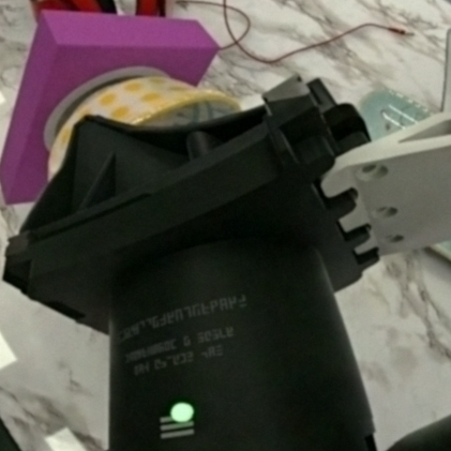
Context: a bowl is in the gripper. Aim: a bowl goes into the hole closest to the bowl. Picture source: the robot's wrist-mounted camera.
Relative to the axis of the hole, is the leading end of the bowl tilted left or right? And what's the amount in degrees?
5.5° left

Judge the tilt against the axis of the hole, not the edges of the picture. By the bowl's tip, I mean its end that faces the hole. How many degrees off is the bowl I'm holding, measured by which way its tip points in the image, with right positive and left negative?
-5.5°

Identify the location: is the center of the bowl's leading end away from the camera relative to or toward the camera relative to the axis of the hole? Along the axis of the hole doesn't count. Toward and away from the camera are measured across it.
Toward

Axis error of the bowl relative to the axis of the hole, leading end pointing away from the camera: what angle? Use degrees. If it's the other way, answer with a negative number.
+0.5

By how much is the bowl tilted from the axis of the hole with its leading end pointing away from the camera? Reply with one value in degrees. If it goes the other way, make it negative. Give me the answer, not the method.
+0.5

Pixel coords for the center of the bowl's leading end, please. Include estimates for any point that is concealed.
(107, 116)

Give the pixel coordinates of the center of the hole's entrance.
(112, 120)

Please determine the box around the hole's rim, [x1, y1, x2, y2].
[54, 75, 166, 156]

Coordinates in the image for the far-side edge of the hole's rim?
(126, 146)

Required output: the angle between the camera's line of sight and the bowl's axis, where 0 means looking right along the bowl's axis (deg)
55.3

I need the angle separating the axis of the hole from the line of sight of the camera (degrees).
56.5

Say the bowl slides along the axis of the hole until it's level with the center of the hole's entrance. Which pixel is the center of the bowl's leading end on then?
(105, 111)
